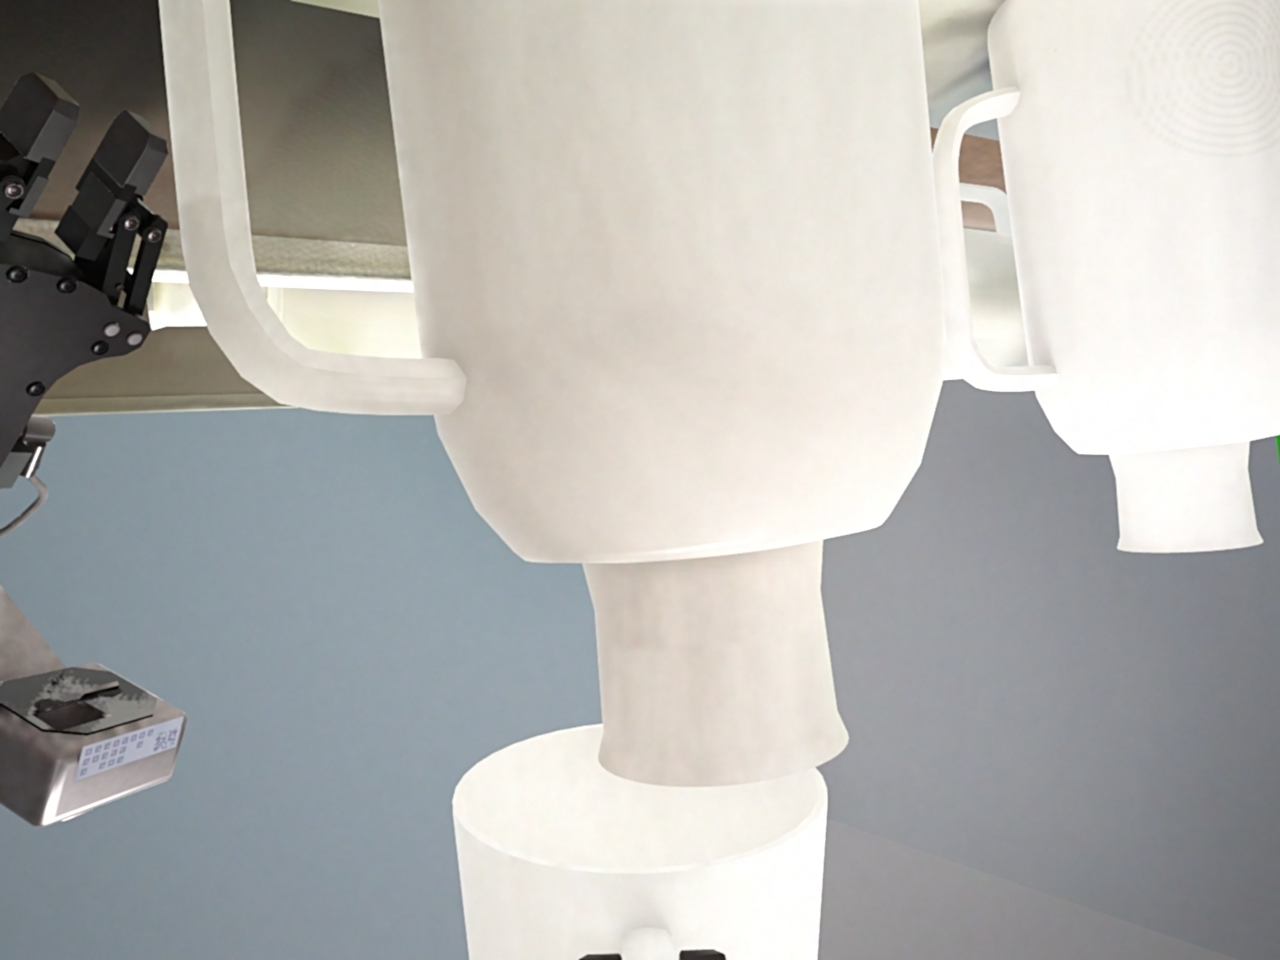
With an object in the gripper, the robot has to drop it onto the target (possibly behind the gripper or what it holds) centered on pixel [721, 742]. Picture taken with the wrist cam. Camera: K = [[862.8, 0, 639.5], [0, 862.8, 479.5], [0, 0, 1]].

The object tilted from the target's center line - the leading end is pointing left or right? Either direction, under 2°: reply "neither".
right
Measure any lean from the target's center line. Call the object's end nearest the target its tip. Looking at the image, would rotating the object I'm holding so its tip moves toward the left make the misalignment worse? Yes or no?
No
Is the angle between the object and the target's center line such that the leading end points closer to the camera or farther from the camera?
closer
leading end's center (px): [639, 781]
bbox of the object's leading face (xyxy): [452, 721, 826, 873]
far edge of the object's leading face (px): [641, 721]
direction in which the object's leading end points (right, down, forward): [-0.02, -1.00, -0.05]
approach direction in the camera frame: [-0.10, -0.99, 0.01]
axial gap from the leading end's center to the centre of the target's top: 7 mm
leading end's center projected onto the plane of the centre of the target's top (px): [636, 751]
